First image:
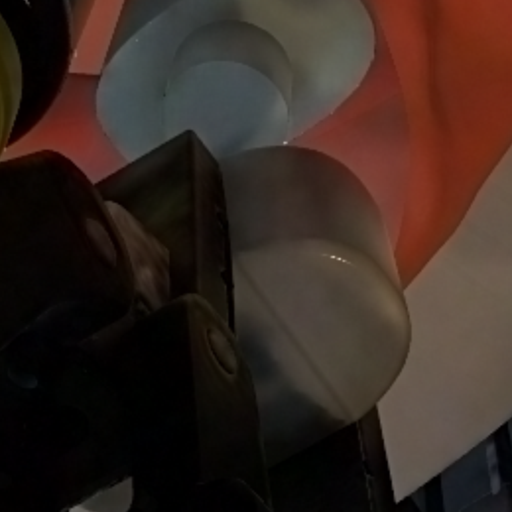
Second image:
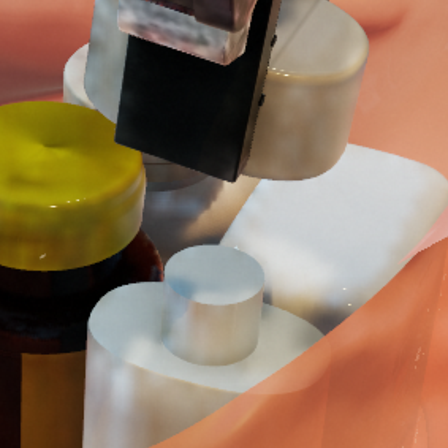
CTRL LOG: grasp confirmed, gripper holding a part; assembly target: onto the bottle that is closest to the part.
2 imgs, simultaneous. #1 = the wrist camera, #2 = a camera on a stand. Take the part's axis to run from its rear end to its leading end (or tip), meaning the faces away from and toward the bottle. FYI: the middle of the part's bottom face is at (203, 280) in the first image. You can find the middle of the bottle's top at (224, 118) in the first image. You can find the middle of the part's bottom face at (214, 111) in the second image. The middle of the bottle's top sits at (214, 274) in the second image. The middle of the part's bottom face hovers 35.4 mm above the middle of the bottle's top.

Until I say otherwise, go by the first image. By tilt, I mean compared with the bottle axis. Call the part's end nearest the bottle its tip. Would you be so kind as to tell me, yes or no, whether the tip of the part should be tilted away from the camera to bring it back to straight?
No
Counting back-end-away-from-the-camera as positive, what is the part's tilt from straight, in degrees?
-2 degrees
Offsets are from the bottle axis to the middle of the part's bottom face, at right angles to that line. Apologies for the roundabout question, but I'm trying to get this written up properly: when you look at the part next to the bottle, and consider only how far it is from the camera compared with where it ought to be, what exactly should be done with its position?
Move it closer to the camera
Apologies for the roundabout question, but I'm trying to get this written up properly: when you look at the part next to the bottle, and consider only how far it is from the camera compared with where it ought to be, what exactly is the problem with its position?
It's too far from the camera
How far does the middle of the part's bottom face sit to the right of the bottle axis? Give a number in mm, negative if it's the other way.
1
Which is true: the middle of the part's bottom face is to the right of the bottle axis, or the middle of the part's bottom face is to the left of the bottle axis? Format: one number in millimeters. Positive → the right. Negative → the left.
1
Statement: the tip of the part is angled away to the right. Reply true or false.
false
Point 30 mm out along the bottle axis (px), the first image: (203, 232)
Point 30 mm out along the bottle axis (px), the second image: (226, 132)
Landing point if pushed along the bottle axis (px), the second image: (201, 281)
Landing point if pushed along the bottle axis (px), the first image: (227, 139)
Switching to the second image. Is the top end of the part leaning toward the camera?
Yes
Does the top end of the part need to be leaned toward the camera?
No
